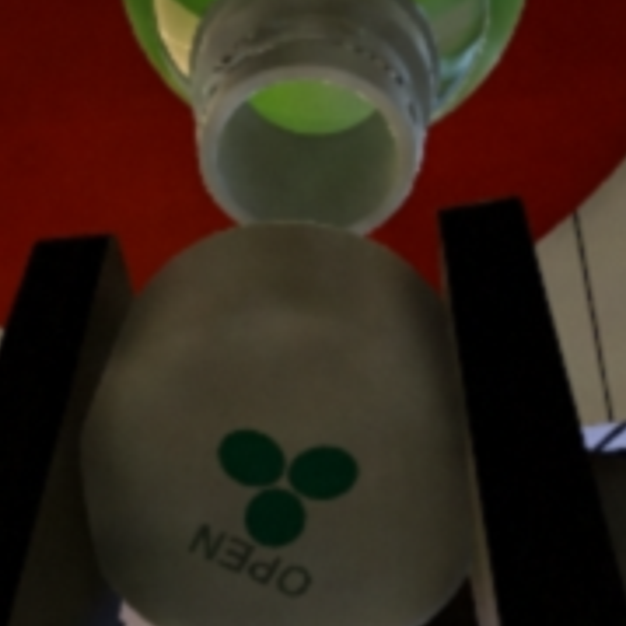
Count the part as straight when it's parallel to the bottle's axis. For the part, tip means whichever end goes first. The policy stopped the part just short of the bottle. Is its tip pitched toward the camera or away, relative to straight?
Its tip is pitched away from the camera.
